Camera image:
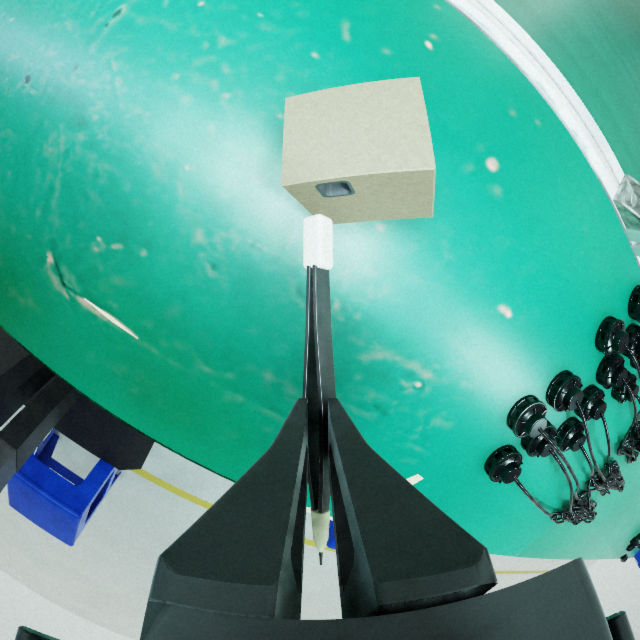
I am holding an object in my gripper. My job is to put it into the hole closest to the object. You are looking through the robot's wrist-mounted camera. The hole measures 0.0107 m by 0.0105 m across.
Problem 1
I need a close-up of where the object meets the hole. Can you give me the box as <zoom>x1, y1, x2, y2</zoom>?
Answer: <zoom>220, 160, 380, 320</zoom>
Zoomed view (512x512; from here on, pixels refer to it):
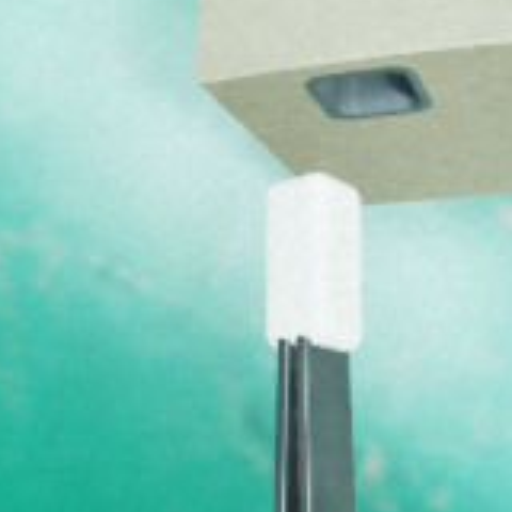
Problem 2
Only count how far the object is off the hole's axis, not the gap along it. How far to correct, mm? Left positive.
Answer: -6.5 mm
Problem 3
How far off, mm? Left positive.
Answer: 6.5 mm
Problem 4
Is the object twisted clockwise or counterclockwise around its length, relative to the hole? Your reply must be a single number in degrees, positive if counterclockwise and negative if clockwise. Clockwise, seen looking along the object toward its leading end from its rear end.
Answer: 18
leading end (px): (312, 183)
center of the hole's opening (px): (369, 94)
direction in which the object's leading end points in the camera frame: [-0.01, -1.00, 0.02]
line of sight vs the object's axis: 71°
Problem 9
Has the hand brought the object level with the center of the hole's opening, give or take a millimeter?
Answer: no
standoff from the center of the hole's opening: 11.2 mm
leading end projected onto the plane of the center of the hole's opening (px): (312, 93)
